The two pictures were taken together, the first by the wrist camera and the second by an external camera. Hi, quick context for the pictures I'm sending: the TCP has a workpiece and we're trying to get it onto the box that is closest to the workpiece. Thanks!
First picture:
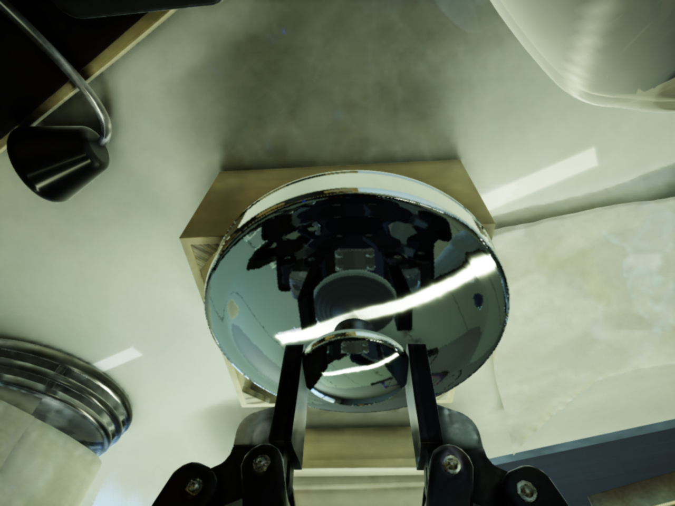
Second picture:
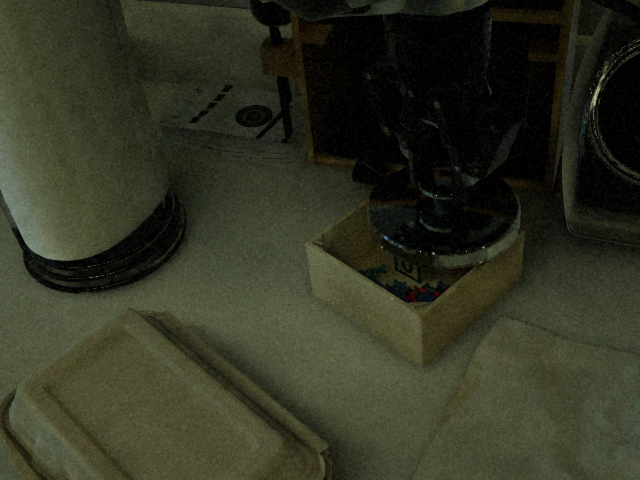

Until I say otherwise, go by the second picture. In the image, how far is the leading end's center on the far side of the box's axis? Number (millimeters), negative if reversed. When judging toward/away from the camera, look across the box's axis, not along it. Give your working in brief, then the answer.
The second picture: leading end at [442, 219], box at [414, 236]
The first picture: leading end at [354, 301], box at [341, 336]
Let g be the gap along the axis, d the offset away from the second picture's camera, and s the offset to the right in the second picture
s ≈ 24.3 mm
In the second picture it looks 13.7 mm out along the axis: 0.74 g + 0.67 d - 0.02 s = 13.7
In the first picture it looks -15.5 mm out along the axis: 0.76 g - 0.46 d - 0.45 s = -15.5
Solving: g = 4.1 mm, d = 16.7 mm
Answer: 16.7
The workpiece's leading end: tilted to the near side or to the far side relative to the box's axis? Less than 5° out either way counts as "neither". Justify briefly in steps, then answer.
If it were straight, the workpiece would be seen about 49° from end-on
It's seen about 52° from end-on
Its back end leans 52 - 49 = 3° to the far side, so its leading end points to the near side
Answer: neither
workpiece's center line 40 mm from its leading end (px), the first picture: [354, 374]
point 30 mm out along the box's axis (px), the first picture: [340, 388]
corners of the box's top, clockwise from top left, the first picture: [174, 236], [496, 223], [455, 404], [241, 408]
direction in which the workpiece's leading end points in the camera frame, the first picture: [0.04, -0.56, 0.82]
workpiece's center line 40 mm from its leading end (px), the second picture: [443, 180]
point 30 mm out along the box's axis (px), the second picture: [413, 209]
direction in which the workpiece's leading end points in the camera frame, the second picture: [0.07, 0.77, 0.63]
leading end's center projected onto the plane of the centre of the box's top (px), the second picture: [442, 222]
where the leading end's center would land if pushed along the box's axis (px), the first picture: [354, 295]
